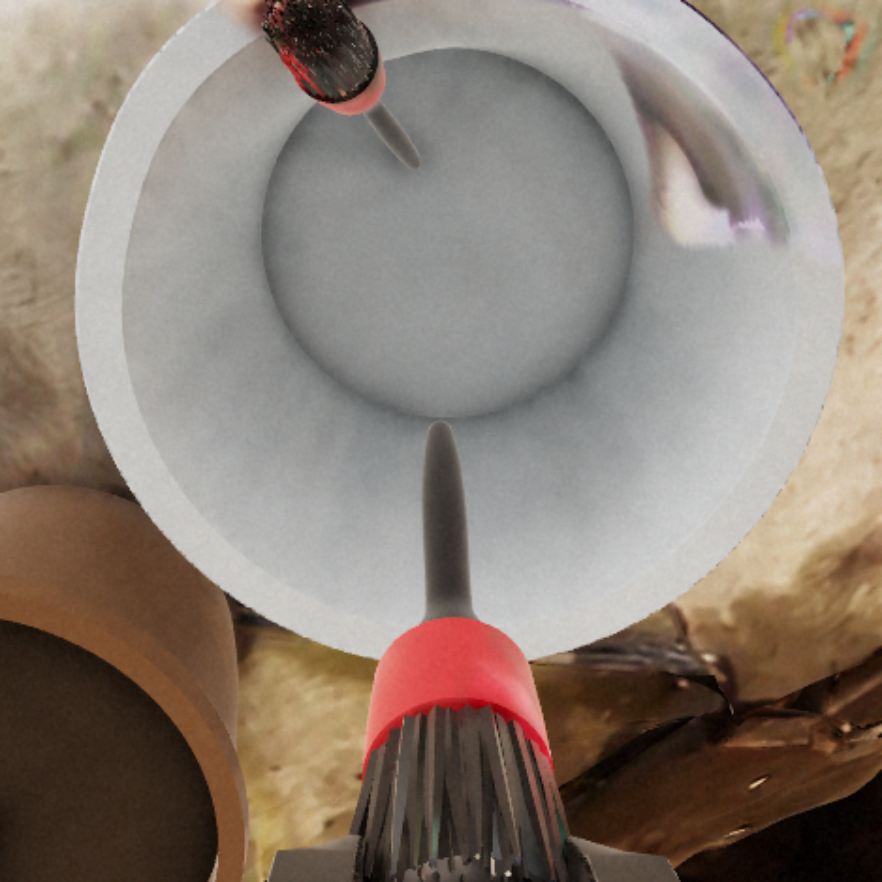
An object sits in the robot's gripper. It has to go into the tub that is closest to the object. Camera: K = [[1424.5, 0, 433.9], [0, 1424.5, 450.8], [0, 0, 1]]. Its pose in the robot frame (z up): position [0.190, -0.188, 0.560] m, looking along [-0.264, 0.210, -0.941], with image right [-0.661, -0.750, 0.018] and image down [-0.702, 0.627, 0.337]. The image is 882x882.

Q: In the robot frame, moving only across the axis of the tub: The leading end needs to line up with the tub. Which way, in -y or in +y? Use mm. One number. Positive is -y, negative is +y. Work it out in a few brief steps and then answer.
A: Move right ≈ 9.2 mm, along [-0.58, -0.81, 0.00]
Move away from the camera ≈ -20.7 mm, along [-0.81, 0.58, 0.00]
y: 9.2 × -0.81 + -20.7 × 0.58 = -19.5 mm
Final answer: +19.5
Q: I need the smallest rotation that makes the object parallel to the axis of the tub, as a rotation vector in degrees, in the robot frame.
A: [1, 1, 0]
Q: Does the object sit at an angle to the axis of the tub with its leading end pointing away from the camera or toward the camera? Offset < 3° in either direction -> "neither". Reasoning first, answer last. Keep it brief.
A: If it were straight, the object would be seen about 19° from end-on
It's seen about 20° from end-on
Its tail end leans 20 - 19 = 1° away from the camera, so its leading end points toward the camera
Final answer: neither
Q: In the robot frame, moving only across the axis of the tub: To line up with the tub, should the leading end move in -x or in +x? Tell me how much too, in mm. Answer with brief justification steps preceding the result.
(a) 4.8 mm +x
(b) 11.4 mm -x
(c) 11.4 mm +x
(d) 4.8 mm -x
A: Move right ≈ 9.2 mm, along [-0.58, -0.81, 0.00]
Move away from the camera ≈ -20.7 mm, along [-0.81, 0.58, 0.00]
x: 9.2 × -0.58 + -20.7 × -0.81 = 11.4 mm
Final answer: c
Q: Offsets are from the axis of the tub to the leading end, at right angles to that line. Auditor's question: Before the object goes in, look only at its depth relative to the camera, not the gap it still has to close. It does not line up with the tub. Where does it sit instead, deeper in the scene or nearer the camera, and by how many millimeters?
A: Deeper in the scene, 20.7 mm
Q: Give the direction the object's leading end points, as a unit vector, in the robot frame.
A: [0.02, -0.02, -1.00]
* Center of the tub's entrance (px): [461, 325]
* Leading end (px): [439, 427]
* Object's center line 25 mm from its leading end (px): [441, 459]
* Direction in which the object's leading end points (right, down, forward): [-0.02, -0.36, 0.93]
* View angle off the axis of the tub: 15°
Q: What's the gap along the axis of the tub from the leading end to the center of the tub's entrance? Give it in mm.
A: Unclear when looking along the axis: about 0 to 44 mm. A look from the side would settle it.
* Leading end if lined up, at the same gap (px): [465, 354]
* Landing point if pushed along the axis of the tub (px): [437, 393]
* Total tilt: 2°
